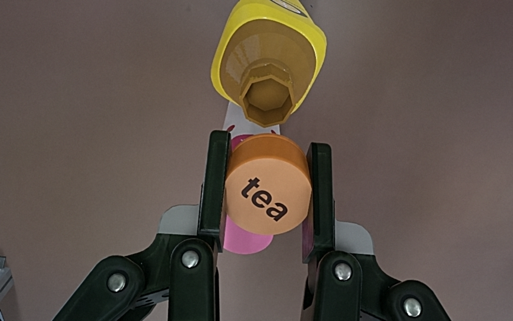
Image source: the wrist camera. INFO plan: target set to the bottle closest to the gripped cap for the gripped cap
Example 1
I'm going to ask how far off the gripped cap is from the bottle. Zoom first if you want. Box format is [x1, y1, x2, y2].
[140, 0, 380, 240]
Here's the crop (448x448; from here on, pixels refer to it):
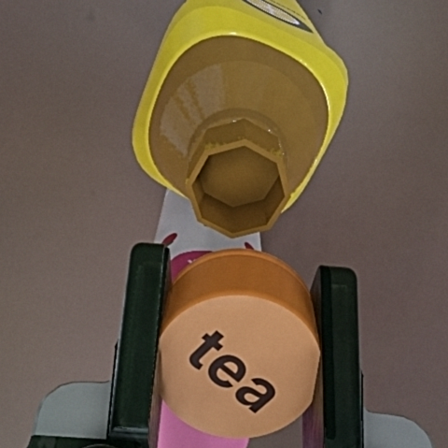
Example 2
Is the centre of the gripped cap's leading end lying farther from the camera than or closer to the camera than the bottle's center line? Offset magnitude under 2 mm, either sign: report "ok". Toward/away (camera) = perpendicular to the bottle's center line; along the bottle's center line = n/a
farther
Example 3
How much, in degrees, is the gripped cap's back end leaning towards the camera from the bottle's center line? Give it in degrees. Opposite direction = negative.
5
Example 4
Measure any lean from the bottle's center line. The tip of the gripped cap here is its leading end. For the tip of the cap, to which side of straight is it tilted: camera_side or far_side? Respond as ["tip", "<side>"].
["tip", "far_side"]
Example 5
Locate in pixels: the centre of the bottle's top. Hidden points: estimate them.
(238, 191)
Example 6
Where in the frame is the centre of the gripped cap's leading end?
(237, 316)
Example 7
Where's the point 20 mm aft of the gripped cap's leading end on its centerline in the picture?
(237, 368)
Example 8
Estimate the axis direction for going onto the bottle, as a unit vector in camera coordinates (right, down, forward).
[0.02, -0.53, 0.85]
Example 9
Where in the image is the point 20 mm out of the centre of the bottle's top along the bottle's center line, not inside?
(238, 227)
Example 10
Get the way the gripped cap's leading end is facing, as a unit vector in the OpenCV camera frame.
[0.04, -0.45, 0.89]
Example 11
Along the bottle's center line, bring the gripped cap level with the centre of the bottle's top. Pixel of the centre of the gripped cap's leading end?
(237, 239)
